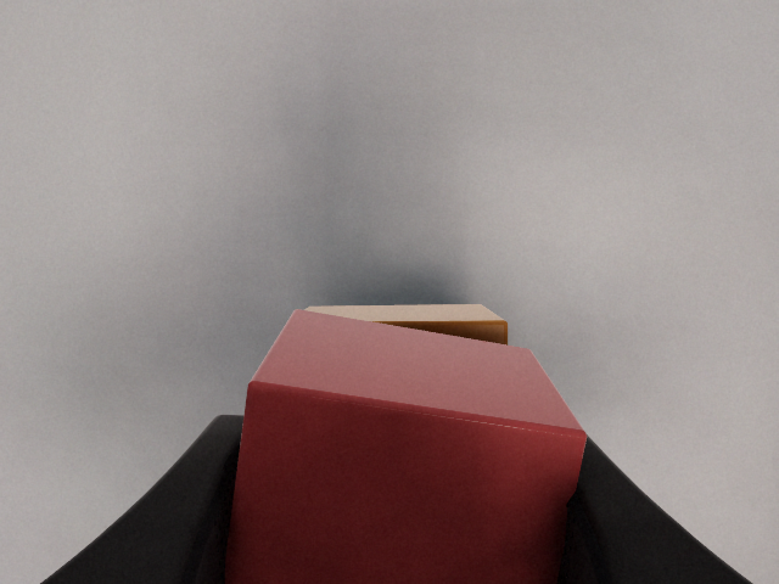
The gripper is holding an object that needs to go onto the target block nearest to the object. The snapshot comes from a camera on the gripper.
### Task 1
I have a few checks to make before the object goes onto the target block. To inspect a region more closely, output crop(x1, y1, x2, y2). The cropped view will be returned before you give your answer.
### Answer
crop(110, 204, 490, 584)
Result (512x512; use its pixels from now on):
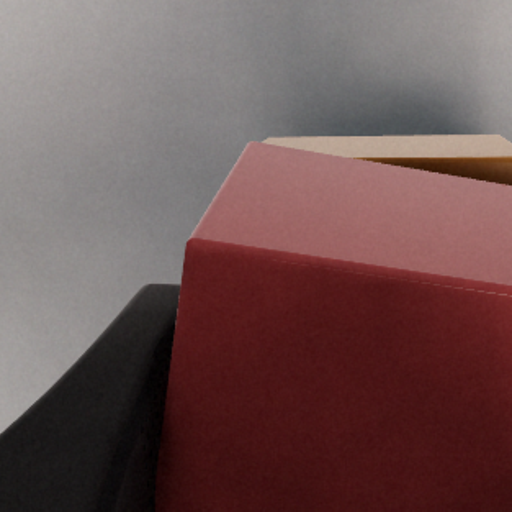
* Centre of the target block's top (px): (386, 306)
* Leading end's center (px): (383, 319)
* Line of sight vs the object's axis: 21°
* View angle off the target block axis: 13°
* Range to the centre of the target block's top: 14.7 cm
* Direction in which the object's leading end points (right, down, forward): [0.01, -0.18, 0.98]
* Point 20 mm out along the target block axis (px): (388, 347)
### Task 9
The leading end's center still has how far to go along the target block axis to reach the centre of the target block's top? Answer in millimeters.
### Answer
Can't tell exactly when looking along the axis: roughly 0 to 13 mm. A side view would settle it.
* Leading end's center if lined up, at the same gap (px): (387, 322)
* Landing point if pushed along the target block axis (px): (383, 304)
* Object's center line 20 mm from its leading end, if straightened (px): (384, 364)
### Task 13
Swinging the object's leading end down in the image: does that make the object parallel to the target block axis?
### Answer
Yes
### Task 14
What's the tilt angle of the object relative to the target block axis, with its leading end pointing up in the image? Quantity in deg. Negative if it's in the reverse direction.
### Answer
7
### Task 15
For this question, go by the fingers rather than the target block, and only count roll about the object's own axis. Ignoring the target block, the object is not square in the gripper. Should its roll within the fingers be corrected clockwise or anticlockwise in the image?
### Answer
Anticlockwise
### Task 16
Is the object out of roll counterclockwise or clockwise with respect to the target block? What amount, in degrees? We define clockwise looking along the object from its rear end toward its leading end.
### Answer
9° clockwise
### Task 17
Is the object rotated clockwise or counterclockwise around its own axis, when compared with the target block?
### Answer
Clockwise
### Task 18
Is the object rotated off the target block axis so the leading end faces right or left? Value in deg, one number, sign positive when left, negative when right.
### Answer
0
